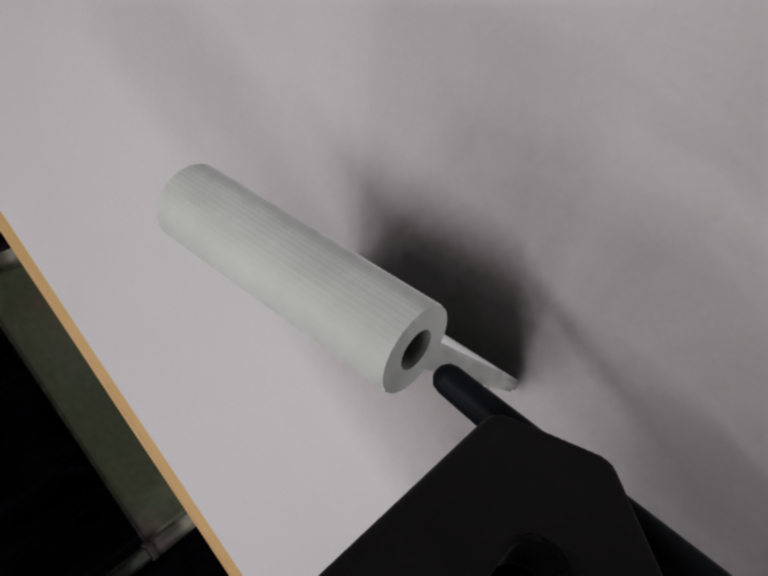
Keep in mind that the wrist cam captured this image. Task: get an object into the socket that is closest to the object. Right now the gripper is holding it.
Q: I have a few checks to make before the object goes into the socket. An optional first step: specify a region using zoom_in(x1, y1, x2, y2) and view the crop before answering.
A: zoom_in(360, 290, 490, 420)
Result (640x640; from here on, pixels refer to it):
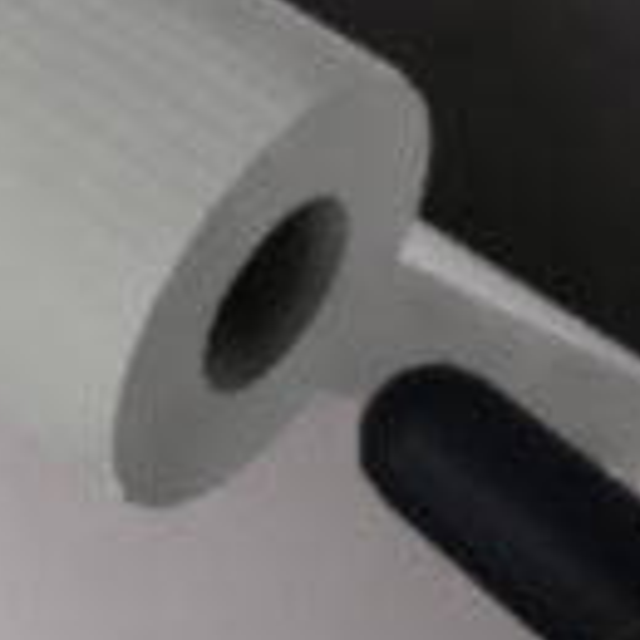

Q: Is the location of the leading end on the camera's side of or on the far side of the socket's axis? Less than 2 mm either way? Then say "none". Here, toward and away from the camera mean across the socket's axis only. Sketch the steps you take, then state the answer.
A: Leading end at (380, 396), socket at (277, 295)
Gap along the axis ≈ 4.0 mm
Pushed straight in, it lands at (259, 315)
Its miss has a component of 4.3 px towards the camera
Scale that way ≈ 14.62 px/mm
Offset = 4.3 / 14.62 = 0.3 mm
=> none

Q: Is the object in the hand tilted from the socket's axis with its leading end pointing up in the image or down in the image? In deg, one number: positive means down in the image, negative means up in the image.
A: -5

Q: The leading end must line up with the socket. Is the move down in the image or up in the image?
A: up

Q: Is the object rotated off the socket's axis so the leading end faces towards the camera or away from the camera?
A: towards
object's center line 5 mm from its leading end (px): (530, 518)
